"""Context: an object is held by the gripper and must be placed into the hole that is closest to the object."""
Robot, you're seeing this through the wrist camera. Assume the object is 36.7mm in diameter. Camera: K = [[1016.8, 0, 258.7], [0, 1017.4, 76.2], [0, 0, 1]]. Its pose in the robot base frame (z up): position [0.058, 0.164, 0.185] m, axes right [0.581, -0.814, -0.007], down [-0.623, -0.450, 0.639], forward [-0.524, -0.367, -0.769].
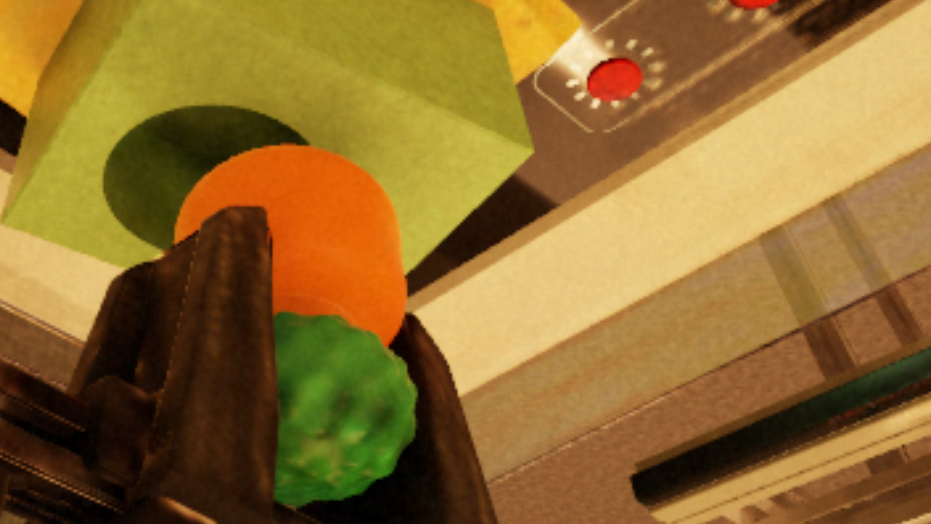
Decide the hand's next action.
Move the object 13 mm left and 6 mm away from the camera. Then slide it straight in.
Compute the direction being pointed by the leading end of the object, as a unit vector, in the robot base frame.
[-0.02, -0.01, -1.00]
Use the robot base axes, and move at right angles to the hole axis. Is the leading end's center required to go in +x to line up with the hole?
no
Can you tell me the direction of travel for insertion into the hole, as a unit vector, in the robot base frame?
[0.00, 0.00, -1.00]
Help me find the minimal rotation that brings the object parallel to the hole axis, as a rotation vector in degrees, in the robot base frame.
[0, -1, 0]
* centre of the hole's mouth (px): (214, 188)
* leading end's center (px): (286, 213)
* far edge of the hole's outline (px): (215, 262)
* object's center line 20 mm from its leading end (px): (289, 309)
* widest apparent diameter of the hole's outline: 223 px
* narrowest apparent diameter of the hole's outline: 155 px
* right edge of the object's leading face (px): (386, 215)
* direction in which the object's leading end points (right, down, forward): [0.00, -0.63, 0.78]
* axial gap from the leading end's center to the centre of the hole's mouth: 11 mm
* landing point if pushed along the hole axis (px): (285, 167)
